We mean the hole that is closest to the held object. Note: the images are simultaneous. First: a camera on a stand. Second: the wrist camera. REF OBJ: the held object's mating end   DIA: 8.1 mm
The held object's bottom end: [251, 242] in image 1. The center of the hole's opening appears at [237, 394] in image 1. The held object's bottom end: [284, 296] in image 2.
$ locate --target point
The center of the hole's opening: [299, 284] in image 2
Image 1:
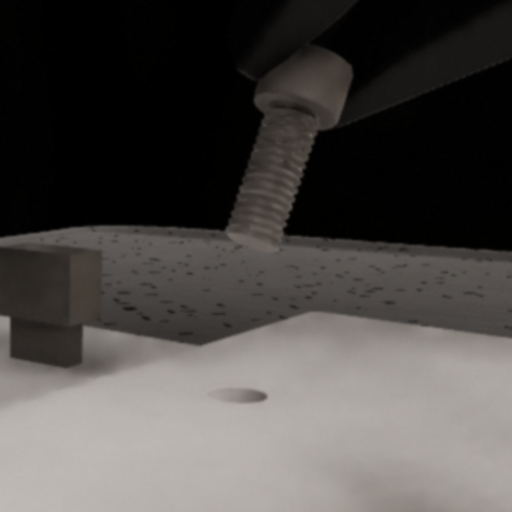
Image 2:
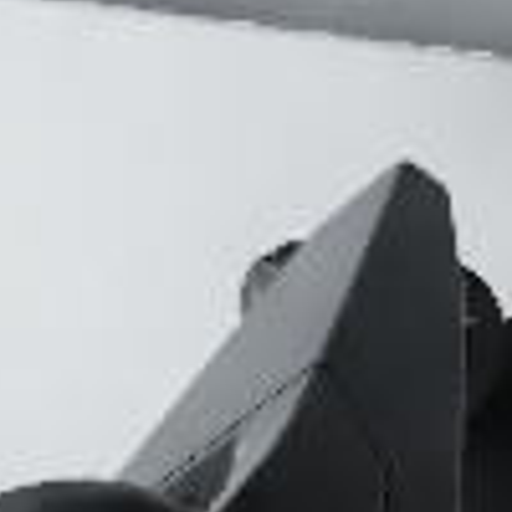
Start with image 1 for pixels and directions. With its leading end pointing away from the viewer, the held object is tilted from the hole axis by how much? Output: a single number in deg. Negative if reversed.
-18
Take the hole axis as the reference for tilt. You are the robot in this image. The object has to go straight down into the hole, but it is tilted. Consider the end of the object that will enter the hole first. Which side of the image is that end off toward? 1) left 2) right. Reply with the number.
1
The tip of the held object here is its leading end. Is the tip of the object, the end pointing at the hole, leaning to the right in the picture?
No
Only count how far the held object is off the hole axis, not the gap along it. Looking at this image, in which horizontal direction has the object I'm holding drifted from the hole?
To the right.
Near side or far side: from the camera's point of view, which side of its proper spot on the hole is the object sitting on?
Near side
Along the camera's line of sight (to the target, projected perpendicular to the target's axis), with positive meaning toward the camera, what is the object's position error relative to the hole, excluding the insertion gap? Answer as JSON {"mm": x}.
{"mm": 1}
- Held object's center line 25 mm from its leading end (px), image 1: [304, 82]
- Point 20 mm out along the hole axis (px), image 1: [243, 262]
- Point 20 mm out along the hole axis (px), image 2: [295, 280]
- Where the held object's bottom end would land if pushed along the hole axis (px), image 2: [290, 298]
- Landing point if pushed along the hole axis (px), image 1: [242, 396]
